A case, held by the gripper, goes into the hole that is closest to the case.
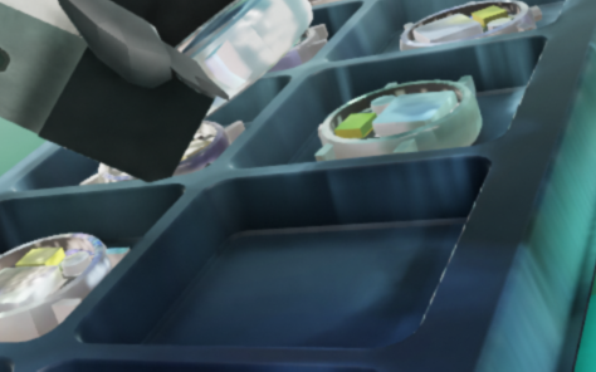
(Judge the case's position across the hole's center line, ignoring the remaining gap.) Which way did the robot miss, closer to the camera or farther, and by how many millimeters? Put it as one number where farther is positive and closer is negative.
+2.8 mm
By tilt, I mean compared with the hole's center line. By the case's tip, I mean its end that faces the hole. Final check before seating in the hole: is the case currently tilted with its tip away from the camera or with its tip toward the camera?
It is tilted with its tip 7° toward the camera.
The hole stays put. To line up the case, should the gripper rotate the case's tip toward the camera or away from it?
Rotate the tip 7° away from the camera.
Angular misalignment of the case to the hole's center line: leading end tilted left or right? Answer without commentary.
right
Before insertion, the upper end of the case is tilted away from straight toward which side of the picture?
Left
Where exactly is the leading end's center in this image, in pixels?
(235, 80)
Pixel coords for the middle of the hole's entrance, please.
(287, 244)
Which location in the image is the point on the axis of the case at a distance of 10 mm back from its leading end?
(200, 36)
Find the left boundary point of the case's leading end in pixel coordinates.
(157, 141)
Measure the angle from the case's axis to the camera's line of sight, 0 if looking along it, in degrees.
82 degrees
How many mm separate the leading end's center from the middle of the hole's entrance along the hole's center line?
32.1 mm
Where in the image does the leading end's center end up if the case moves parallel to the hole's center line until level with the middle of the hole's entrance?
(288, 237)
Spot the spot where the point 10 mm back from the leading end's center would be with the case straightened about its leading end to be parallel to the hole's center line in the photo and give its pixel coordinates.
(218, 28)
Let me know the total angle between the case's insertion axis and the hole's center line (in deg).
21 degrees
